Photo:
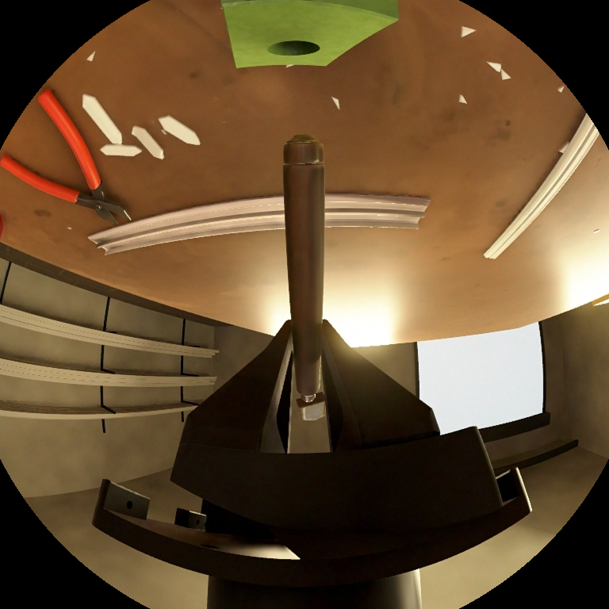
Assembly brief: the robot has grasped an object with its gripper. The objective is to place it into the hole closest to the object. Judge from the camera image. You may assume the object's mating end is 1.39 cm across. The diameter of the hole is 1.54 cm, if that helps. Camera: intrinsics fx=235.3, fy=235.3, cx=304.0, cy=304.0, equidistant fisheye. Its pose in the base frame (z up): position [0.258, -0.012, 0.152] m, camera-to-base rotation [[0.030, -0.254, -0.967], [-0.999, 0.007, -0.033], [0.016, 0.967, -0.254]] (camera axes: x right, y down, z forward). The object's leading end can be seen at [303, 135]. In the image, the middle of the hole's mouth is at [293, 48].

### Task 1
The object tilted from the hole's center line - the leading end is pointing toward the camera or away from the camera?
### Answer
away

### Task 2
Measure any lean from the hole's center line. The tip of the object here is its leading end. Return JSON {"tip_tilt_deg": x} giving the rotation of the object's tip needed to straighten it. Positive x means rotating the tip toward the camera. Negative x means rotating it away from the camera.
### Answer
{"tip_tilt_deg": 6}

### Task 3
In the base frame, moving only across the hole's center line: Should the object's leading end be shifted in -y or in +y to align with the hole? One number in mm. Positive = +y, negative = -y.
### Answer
2

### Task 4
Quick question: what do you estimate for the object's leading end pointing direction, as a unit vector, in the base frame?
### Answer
[0.77, 0.03, -0.64]

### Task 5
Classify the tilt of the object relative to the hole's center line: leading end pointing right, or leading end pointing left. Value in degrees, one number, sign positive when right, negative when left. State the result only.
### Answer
0

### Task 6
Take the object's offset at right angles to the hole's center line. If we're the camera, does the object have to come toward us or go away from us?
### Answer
toward us

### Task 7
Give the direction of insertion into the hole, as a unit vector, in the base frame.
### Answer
[0.84, 0.04, -0.55]
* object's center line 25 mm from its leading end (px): [304, 205]
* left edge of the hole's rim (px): [267, 50]
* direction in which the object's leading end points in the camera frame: [-0.02, -0.81, -0.58]
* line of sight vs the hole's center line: 70°
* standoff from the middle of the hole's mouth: 30 mm
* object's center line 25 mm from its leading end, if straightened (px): [304, 203]
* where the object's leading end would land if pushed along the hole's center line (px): [301, 52]
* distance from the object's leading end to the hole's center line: 4 mm
